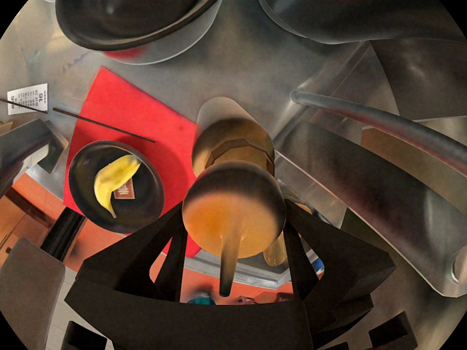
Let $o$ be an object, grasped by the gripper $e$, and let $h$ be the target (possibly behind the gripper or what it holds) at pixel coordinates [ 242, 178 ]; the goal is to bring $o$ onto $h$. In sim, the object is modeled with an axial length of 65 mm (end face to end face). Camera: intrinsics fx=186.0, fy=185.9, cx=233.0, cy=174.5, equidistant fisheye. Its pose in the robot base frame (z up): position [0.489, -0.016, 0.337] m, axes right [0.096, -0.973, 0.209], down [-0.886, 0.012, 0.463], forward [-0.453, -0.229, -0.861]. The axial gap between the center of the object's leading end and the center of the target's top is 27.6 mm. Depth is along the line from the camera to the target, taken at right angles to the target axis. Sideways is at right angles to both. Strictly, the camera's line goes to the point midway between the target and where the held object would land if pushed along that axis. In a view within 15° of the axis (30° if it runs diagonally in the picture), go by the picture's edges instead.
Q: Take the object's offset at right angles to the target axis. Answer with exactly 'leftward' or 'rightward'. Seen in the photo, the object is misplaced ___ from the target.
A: leftward
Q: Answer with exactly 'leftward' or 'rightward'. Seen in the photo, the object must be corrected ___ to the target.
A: rightward
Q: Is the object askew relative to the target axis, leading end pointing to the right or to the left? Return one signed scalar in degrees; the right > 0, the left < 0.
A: 8
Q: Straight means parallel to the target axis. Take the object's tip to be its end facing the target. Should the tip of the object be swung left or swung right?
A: It should be swung left.
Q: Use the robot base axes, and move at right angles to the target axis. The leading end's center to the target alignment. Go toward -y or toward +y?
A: -y
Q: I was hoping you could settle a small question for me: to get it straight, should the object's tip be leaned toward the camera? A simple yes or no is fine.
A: Yes
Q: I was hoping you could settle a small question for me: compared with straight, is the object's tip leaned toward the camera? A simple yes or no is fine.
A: No
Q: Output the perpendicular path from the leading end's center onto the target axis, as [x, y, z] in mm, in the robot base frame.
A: [5.1, -10.8, 0.0]
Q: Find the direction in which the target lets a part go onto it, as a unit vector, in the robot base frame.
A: [0.00, 0.00, -1.00]
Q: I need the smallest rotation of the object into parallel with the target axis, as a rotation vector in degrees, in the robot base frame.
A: [13, -8, 0]
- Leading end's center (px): (235, 206)
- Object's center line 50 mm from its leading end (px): (235, 262)
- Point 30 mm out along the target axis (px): (253, 201)
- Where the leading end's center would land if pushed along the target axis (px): (227, 184)
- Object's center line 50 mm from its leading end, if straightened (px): (259, 270)
